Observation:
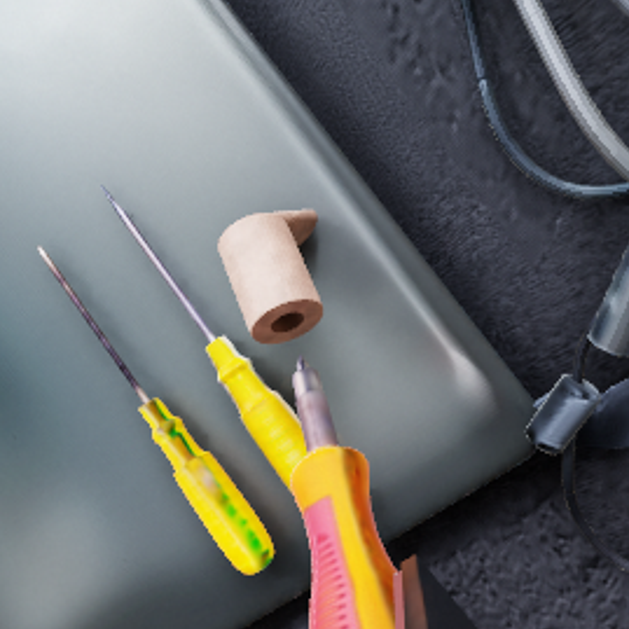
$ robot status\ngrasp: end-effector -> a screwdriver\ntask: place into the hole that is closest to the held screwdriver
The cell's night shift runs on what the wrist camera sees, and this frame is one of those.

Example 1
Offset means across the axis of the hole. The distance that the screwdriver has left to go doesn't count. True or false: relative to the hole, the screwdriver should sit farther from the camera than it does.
False
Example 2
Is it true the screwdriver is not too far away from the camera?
No
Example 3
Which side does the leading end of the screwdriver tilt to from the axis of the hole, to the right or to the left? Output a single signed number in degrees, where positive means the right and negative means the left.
+6
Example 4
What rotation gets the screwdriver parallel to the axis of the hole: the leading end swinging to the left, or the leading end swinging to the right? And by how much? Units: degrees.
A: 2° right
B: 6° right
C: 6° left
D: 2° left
C
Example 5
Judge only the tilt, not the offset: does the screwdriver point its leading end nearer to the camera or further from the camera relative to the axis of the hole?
Further
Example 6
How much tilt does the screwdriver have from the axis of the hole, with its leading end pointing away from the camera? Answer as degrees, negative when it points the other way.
+17
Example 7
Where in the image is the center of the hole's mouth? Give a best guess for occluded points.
(287, 322)
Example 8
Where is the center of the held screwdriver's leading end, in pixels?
(300, 355)
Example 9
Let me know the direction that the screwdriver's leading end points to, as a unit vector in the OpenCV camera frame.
[-0.18, -0.72, 0.67]
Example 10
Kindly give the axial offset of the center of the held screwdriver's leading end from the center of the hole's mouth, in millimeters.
7.7
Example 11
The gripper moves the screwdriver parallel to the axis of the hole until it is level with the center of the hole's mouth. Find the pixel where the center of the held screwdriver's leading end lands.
(290, 332)
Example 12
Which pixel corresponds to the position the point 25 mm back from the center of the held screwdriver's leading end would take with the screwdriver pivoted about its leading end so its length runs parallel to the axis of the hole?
(333, 437)
